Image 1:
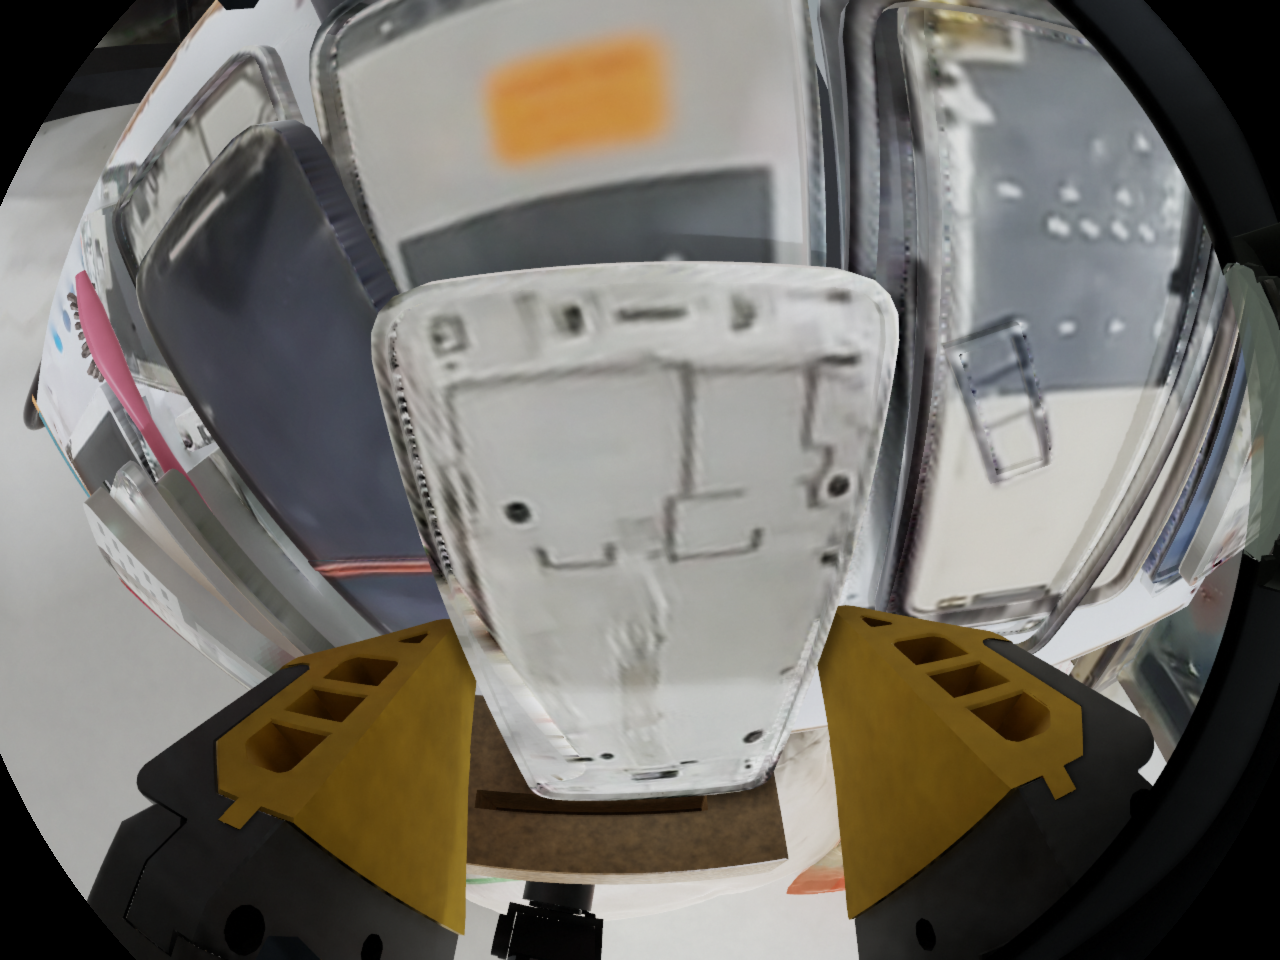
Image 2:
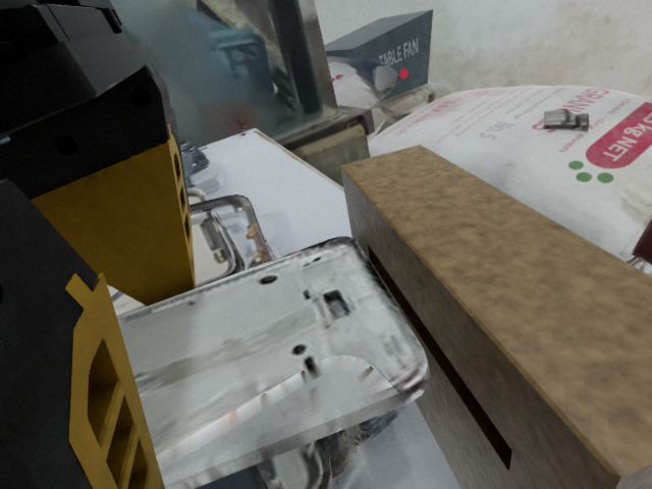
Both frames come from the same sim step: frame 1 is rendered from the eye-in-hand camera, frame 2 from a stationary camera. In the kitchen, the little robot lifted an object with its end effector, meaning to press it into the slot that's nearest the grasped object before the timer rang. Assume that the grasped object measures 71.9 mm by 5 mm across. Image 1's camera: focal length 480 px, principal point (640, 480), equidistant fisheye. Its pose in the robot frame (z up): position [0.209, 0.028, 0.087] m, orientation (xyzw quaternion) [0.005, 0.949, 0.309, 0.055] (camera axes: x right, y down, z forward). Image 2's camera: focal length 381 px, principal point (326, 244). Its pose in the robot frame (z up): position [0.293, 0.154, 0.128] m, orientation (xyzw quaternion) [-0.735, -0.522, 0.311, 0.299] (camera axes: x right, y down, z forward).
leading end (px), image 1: (651, 792)
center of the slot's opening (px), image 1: (588, 805)
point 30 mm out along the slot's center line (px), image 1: (572, 776)
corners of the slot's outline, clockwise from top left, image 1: (477, 789), (706, 790), (708, 810), (474, 807)
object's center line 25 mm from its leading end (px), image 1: (650, 758)
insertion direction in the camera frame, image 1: [0.04, 0.81, 0.59]
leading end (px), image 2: (385, 290)
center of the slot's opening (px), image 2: (416, 322)
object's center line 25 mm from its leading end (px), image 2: (308, 320)
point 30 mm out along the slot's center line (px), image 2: (303, 359)
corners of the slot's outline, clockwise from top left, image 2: (367, 243), (512, 450), (509, 471), (369, 259)
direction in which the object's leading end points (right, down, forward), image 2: [0.94, -0.35, 0.05]
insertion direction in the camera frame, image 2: [0.95, -0.28, 0.12]
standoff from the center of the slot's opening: 1 mm
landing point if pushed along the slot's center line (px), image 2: (388, 289)
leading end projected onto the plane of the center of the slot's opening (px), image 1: (651, 793)
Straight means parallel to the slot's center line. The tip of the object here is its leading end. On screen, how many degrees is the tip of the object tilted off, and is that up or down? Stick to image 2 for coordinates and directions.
3°, up
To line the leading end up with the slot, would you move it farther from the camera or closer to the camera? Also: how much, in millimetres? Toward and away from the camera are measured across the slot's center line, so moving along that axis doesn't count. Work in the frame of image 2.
17 mm closer
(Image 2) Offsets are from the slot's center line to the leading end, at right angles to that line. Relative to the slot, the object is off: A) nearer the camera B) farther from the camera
B
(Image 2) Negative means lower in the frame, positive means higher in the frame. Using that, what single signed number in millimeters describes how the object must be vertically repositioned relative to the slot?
-11 mm
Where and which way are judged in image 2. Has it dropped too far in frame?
No
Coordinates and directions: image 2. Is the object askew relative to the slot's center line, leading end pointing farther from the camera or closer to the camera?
closer
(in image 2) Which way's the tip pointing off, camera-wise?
Toward the camera.
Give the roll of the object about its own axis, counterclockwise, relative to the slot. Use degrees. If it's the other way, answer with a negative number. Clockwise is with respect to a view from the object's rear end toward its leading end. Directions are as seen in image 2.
1
